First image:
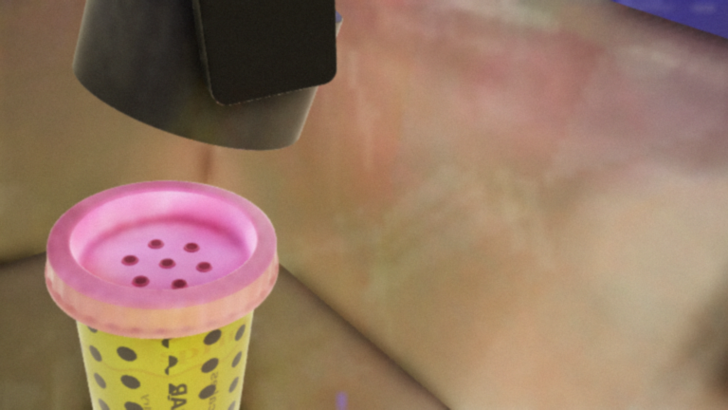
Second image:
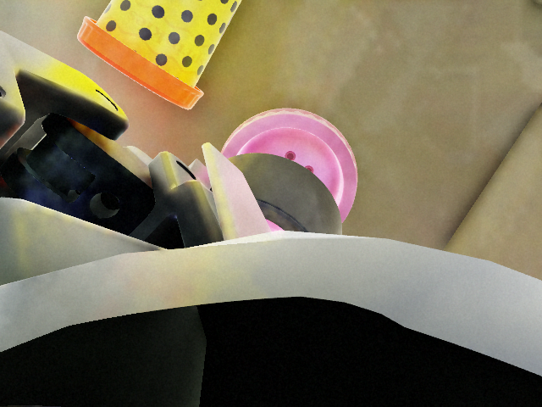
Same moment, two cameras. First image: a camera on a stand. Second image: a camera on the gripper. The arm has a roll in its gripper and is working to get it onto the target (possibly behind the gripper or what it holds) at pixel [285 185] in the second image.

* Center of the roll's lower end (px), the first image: [192, 98]
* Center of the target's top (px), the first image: [166, 232]
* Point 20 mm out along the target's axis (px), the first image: [165, 153]
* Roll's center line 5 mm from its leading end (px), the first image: [199, 75]
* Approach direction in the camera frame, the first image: [-0.14, 0.85, 0.50]
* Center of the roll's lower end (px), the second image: [265, 222]
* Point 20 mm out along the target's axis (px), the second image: [283, 202]
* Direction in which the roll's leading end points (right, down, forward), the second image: [0.24, -0.47, 0.85]
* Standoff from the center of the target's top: 33 mm
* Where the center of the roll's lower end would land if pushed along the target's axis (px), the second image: [271, 191]
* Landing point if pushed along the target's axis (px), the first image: [191, 233]

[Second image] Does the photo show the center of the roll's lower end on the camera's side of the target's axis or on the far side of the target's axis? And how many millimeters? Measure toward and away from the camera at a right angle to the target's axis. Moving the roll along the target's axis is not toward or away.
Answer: Far side, 3 mm

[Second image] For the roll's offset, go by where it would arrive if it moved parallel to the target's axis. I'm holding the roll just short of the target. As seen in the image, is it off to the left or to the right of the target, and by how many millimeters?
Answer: To the left, 4 mm

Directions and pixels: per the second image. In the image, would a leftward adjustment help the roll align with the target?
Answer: No

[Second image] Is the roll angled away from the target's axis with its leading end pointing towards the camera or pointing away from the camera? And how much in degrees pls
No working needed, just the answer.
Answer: Towards, 12°

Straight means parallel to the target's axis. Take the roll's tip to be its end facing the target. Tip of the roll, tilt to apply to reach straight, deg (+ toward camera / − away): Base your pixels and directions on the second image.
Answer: -12°
